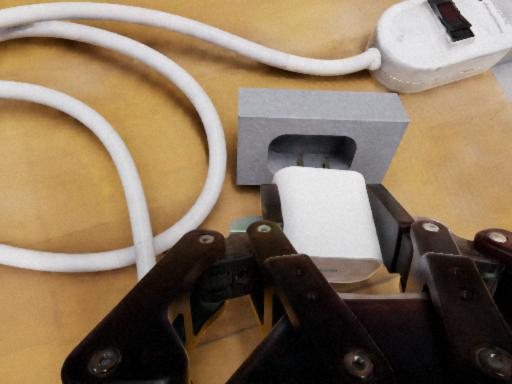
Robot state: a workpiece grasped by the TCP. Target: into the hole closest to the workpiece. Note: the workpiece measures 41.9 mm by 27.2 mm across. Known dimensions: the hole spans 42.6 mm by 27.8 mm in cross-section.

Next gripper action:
Tilt the workpiece's tail end 8° nearer to the camera, pivoting on its leading end. Turn it 6° anticlockwise, as seen from its tail end. Move the workpiece 0.6 mm nearer to the camera. Then push it straight in.
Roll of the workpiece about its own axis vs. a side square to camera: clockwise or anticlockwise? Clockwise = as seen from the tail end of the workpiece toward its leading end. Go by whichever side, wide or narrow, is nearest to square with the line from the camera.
clockwise
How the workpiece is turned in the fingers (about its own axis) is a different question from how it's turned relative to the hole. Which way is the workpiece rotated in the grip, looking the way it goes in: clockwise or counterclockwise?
clockwise
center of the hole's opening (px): (310, 157)
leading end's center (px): (311, 158)
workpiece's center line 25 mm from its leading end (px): (317, 201)
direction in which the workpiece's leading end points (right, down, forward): [-0.02, -0.83, 0.55]
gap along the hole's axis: 0.4 mm
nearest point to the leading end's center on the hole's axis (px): (310, 157)
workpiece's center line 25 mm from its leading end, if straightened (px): (318, 197)
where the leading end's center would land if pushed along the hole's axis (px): (311, 157)
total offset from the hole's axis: 0.7 mm
